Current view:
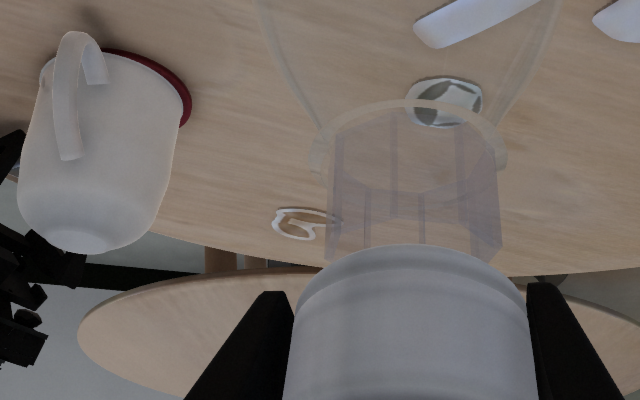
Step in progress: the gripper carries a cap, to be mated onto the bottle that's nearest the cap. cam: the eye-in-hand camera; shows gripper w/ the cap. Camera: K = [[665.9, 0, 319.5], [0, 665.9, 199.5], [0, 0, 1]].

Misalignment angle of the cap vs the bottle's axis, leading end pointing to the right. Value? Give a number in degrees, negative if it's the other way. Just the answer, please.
1

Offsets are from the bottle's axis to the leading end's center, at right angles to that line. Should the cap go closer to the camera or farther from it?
Farther

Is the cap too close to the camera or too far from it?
Too close

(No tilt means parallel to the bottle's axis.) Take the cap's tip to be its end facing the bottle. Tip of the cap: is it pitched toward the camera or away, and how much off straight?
Away, 16°

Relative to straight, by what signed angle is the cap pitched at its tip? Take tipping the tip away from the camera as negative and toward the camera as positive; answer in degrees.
-16°
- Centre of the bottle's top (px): (409, 253)
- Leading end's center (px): (409, 306)
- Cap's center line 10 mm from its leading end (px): (409, 369)
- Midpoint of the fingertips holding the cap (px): (406, 312)
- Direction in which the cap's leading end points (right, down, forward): [0.09, -0.73, 0.68]
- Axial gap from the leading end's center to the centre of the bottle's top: 9.1 mm
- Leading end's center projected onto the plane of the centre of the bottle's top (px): (409, 248)
